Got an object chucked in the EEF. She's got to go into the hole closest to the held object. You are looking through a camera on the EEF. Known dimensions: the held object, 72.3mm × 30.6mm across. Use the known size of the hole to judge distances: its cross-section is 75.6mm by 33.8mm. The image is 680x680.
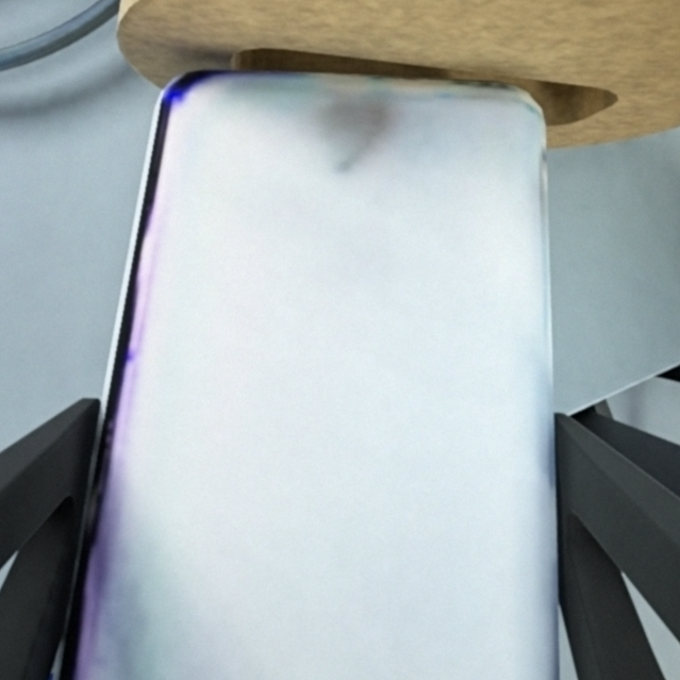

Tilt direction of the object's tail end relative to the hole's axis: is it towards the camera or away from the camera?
towards
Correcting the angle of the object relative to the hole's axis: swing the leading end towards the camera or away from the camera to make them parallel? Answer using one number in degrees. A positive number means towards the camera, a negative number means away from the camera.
12
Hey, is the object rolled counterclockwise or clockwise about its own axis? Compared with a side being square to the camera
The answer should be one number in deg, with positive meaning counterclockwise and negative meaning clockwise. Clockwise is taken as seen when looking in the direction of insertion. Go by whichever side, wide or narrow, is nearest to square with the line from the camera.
4
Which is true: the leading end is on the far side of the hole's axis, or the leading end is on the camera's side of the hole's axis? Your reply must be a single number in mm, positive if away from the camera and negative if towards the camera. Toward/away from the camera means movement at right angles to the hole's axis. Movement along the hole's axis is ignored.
-3.5
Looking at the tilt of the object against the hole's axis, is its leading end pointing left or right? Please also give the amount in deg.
1° left
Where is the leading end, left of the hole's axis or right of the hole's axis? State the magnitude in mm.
13.5 mm left
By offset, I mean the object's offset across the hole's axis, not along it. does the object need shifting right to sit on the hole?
yes
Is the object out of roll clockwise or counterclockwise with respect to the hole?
counterclockwise
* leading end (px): (350, 94)
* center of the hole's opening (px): (418, 92)
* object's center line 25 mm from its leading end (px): (341, 214)
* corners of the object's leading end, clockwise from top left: (181, 61), (524, 73), (504, 123), (207, 111)
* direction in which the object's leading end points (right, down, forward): [0.08, -0.94, 0.33]
